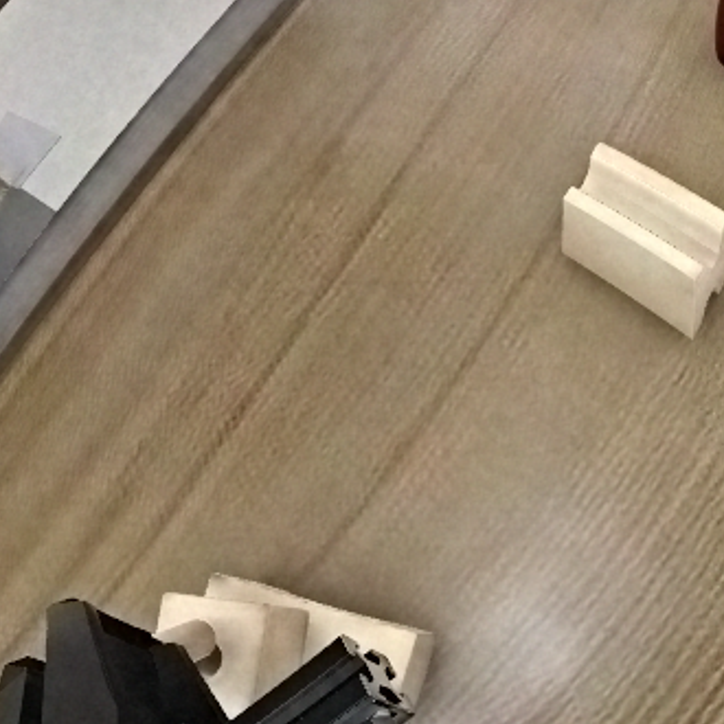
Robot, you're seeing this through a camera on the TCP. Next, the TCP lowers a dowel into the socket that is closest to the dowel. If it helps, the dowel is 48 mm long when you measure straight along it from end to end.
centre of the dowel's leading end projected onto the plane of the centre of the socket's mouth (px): (209, 638)
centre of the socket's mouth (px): (203, 658)
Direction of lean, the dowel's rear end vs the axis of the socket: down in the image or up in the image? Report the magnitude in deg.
12.8° down
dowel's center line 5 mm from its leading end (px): (189, 642)
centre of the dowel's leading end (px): (198, 638)
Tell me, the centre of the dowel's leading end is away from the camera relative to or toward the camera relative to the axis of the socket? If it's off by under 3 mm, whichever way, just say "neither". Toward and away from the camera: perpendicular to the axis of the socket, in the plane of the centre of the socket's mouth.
neither
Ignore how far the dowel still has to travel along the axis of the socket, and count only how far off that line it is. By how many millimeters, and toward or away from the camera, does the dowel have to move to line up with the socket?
1.5 mm away from the camera.
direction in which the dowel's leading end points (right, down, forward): [0.45, 0.14, 0.88]
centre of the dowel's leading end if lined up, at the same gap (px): (192, 658)
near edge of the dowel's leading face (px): (216, 638)
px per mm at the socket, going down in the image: 4.1
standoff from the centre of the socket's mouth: 5.6 mm
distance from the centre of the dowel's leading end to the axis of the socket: 5.1 mm
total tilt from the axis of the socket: 13.3°
